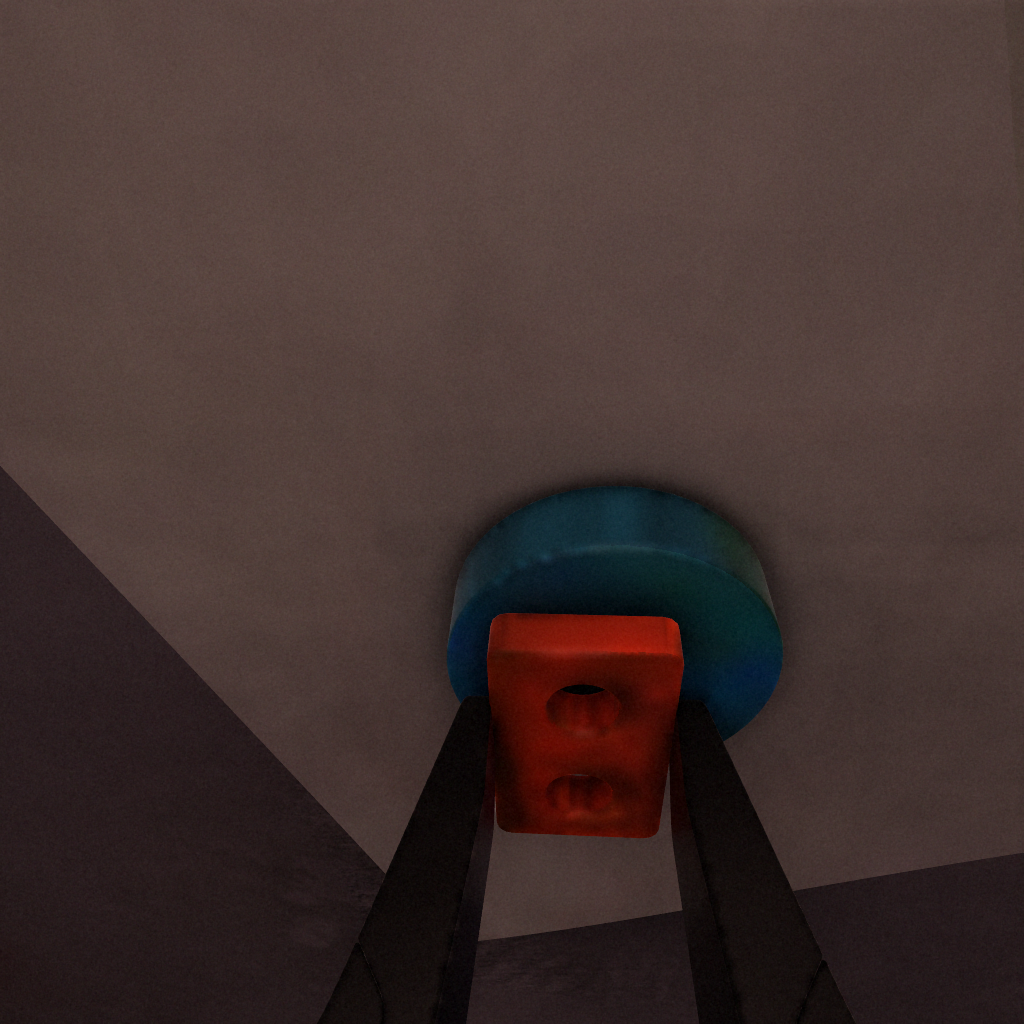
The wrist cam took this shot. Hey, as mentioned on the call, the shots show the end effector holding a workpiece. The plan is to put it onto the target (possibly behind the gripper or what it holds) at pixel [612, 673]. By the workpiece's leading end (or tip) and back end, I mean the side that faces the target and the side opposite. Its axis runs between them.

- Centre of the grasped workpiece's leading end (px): (580, 715)
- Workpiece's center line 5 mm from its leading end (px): (580, 742)
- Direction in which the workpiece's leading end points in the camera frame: [0.06, -0.62, 0.79]
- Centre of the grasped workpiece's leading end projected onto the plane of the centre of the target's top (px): (579, 685)
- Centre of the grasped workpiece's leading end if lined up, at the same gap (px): (614, 703)

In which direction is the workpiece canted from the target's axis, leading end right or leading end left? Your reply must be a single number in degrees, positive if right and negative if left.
+1

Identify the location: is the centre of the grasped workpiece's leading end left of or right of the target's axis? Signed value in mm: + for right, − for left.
-5.2

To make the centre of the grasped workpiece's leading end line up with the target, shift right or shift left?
Right

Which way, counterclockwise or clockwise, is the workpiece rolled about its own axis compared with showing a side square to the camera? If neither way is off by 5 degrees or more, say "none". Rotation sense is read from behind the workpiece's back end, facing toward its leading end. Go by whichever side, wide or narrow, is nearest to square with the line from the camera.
none

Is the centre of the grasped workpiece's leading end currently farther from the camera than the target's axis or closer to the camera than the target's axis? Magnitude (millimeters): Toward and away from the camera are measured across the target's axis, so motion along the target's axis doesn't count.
Farther, 2.7 mm

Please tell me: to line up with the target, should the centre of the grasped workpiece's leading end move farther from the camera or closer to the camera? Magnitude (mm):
Closer, 2.7 mm

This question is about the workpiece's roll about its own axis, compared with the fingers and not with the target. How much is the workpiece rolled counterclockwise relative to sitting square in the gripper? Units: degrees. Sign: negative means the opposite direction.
-1
